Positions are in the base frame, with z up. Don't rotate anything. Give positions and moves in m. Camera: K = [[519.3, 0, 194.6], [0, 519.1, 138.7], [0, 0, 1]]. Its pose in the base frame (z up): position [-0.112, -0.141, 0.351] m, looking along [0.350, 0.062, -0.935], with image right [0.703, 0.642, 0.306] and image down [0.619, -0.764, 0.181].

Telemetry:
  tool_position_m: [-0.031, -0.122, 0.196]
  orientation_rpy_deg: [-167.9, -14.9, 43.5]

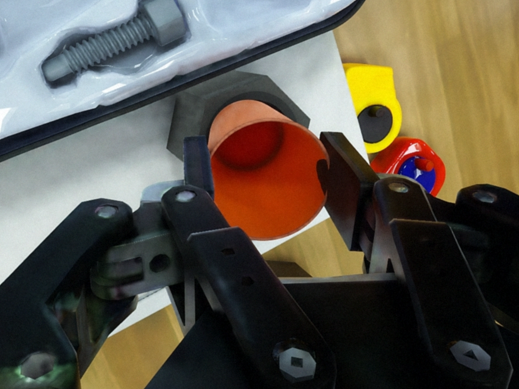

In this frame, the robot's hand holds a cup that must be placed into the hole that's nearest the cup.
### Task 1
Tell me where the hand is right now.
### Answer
[-0.031, -0.122, 0.196]
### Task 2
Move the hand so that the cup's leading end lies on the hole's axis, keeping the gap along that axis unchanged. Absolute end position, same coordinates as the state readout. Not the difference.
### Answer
[-0.023, -0.121, 0.196]
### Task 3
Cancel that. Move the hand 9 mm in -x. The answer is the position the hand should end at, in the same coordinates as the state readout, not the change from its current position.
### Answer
[-0.040, -0.122, 0.196]
